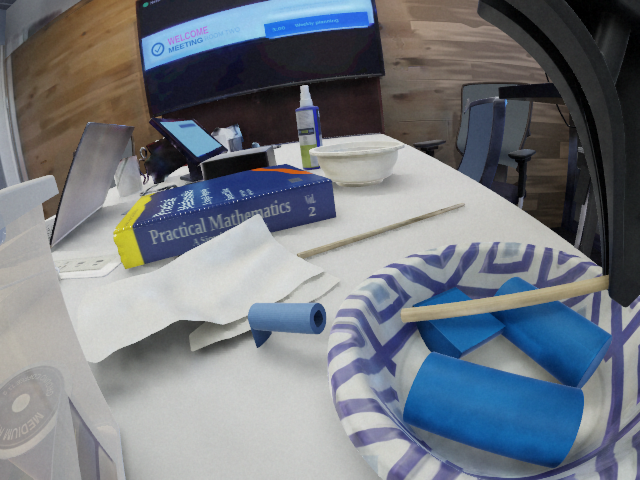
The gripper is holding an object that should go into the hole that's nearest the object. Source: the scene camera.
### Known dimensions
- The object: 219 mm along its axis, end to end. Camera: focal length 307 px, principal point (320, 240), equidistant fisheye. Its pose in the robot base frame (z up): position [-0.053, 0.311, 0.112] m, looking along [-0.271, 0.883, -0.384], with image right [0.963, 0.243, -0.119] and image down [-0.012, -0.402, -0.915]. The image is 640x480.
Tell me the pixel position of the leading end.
(402, 315)
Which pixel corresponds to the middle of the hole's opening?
(318, 318)
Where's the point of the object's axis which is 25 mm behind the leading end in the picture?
(461, 308)
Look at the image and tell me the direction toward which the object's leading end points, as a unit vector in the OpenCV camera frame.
[-0.83, 0.19, 0.52]
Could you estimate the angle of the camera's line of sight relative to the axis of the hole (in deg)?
58 degrees
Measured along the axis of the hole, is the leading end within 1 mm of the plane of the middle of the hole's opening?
no
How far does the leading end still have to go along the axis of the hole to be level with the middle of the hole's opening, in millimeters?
39.6 mm
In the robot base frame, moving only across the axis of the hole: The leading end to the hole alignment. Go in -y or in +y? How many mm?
-y, 2.4 mm
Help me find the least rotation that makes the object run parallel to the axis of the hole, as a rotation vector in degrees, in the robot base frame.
[1, 4, -1]
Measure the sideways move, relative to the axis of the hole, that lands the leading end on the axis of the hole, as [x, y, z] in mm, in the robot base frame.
[-0.6, -2.4, 0.4]
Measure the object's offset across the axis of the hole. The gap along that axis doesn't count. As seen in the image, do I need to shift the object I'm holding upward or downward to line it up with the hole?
downward
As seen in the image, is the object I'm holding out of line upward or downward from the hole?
upward
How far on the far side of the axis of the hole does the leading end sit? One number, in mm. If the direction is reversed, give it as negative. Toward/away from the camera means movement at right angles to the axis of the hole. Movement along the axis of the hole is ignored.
2.2
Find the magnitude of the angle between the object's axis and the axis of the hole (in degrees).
4 degrees
